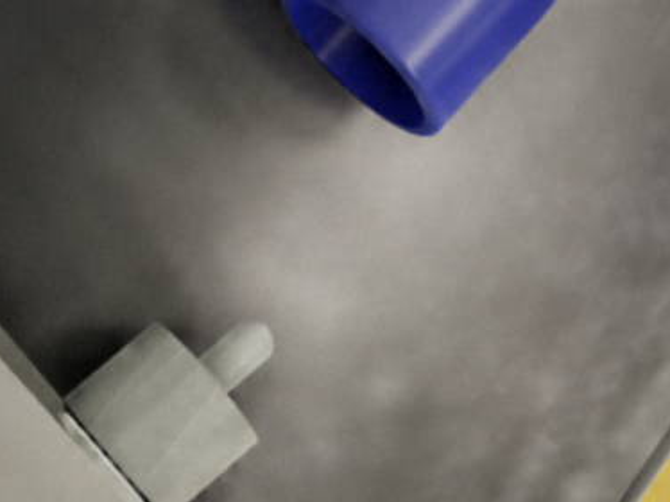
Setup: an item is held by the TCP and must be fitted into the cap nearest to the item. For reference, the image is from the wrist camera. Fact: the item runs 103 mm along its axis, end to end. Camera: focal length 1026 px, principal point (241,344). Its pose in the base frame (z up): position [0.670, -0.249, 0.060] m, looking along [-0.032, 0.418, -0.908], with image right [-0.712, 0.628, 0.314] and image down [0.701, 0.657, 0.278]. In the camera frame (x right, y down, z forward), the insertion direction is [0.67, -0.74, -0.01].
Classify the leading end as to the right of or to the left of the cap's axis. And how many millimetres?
right, 9.6 mm
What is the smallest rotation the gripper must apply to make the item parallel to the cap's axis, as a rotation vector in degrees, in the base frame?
[0, 5, 10]
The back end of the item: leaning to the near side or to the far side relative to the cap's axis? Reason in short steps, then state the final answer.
If it were straight, the item would be seen about 89° from end-on
It's seen about 80° from end-on
Its back end leans 89 - 80 = 9° to the near side, so its leading end points to the far side
=> near side
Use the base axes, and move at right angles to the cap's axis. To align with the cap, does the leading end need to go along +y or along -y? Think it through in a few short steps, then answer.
Move right ≈ -9.6 mm, along [-0.06, 0.92, 0.38]
Move to the far side ≈ -4.0 mm, along [-0.03, 0.38, -0.93]
y: -9.6 × 0.92 + -4.0 × 0.38 = -10.4 mm
=> -y
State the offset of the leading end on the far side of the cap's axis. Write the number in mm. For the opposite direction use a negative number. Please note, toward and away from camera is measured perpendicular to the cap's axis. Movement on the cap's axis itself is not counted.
+4.0
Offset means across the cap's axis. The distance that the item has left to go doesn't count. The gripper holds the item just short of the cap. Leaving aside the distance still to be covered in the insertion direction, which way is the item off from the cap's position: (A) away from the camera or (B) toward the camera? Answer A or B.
A
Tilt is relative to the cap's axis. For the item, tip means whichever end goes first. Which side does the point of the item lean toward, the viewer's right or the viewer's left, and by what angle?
The viewer's right, 8°
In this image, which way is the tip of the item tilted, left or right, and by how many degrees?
Right, 8 degrees
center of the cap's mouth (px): (356,65)
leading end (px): (267,328)
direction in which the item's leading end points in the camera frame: [0.75, -0.64, 0.15]
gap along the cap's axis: 21.5 mm
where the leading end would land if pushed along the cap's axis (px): (429,149)
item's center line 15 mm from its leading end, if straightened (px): (154,453)
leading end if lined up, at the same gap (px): (186,253)
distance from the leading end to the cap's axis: 10.4 mm
